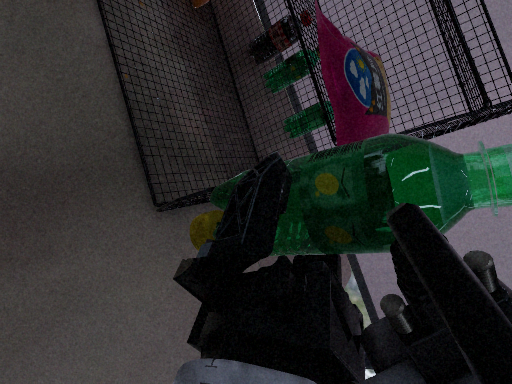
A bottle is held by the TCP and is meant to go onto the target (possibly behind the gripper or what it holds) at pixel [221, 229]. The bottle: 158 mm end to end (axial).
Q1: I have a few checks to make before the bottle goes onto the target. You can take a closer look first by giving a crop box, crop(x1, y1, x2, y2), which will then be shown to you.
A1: crop(150, 130, 370, 350)
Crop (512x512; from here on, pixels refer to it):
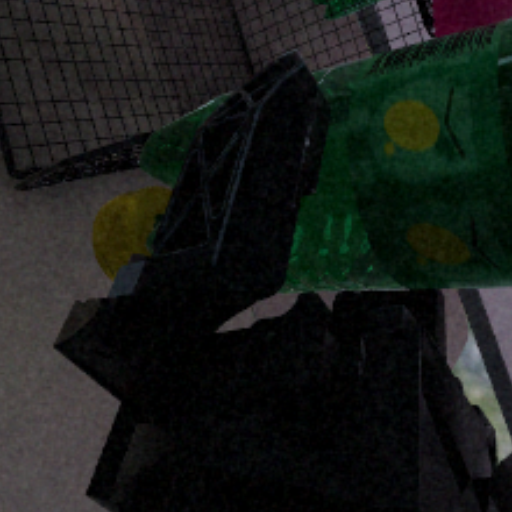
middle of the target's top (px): (167, 230)
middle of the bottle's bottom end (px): (194, 200)
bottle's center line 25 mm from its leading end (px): (259, 190)
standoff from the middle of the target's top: 7 mm
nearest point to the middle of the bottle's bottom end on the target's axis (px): (183, 226)
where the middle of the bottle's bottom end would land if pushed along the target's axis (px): (178, 205)
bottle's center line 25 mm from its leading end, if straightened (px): (258, 180)
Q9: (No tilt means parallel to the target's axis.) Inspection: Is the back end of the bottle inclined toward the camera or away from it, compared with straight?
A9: The back end is inclined 2° toward the camera.
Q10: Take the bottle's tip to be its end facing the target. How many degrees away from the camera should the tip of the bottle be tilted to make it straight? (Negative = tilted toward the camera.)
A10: -2°
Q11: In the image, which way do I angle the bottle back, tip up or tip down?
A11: Tip down
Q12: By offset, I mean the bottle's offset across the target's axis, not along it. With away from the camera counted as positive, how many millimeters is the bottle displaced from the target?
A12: 8 mm
